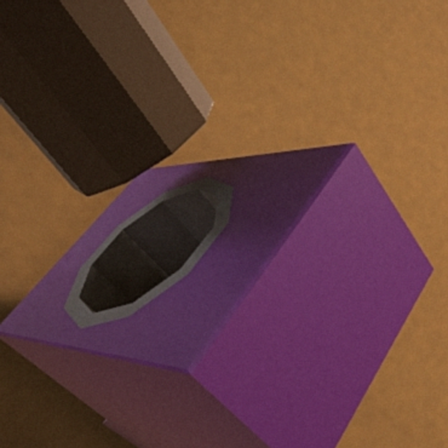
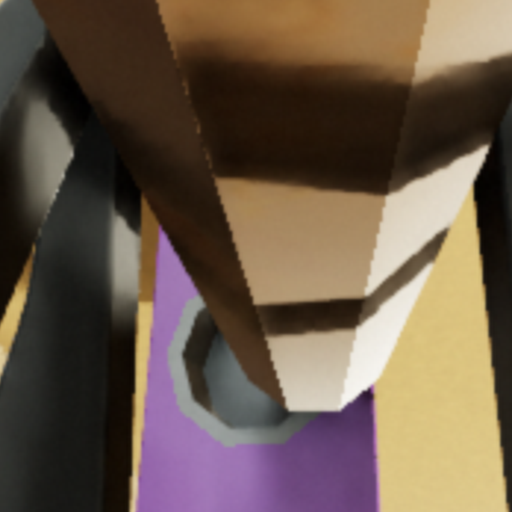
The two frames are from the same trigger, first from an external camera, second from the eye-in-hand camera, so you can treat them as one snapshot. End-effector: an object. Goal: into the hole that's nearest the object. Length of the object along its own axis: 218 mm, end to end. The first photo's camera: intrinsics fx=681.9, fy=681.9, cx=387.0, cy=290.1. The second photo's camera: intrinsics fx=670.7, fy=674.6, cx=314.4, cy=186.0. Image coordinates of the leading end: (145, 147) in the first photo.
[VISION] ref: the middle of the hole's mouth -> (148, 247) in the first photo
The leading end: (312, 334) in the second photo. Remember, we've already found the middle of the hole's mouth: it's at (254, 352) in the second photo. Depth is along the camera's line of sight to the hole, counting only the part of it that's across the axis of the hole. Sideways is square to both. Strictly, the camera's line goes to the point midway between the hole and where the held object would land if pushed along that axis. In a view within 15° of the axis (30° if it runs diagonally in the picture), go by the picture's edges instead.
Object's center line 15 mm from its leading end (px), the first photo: (100, 87)
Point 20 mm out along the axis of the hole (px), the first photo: (83, 179)
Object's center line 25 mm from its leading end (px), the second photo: (311, 305)
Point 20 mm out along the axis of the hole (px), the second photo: (240, 336)
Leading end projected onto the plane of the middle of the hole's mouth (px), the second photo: (317, 346)
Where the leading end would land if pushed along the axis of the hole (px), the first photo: (188, 196)
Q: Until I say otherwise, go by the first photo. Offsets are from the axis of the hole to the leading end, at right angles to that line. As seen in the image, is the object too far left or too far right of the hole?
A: Too far right
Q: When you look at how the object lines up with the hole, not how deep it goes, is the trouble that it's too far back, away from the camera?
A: Yes
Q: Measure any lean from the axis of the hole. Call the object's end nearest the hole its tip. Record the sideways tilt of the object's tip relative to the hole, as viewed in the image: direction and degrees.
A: Left, 4°
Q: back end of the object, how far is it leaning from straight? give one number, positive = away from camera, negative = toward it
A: +3°
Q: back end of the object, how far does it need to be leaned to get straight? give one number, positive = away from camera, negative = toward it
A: -3°
